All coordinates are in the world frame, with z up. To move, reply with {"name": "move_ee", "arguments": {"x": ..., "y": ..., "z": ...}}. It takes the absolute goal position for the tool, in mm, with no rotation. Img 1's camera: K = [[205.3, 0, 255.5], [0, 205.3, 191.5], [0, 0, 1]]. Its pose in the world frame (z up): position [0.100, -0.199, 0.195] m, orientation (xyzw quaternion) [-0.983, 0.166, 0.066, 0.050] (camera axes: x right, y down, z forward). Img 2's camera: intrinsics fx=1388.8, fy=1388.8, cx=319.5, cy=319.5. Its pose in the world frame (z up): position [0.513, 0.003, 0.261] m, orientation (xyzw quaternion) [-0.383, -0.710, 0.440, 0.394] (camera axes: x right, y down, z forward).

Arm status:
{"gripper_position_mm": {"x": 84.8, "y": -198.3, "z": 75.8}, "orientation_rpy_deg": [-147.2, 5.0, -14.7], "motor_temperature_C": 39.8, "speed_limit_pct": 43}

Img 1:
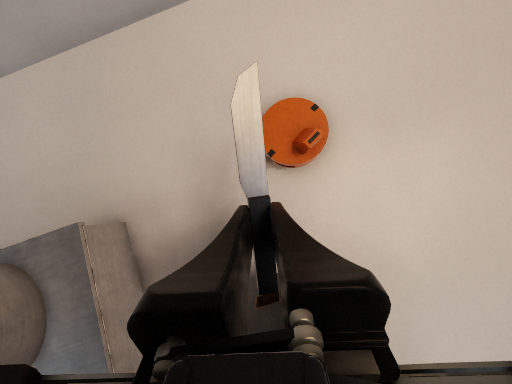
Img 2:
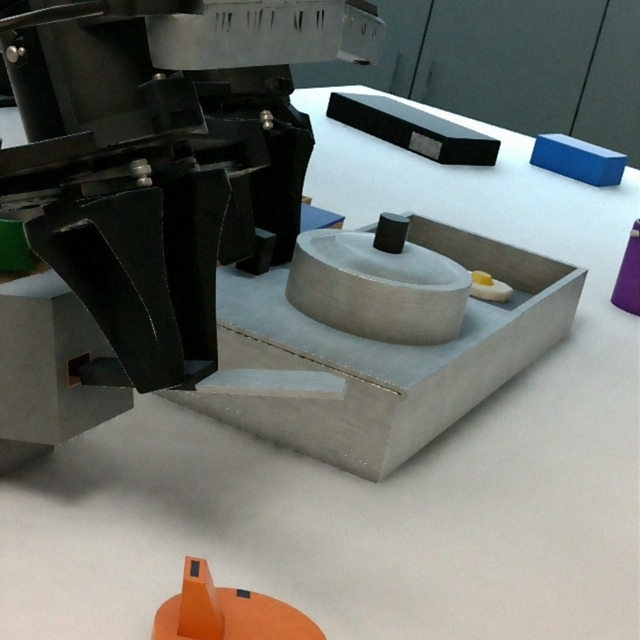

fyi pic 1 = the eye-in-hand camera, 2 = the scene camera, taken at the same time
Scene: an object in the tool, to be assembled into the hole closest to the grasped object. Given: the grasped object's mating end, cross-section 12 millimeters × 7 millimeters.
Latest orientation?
[-147.2, 5.0, -14.7]
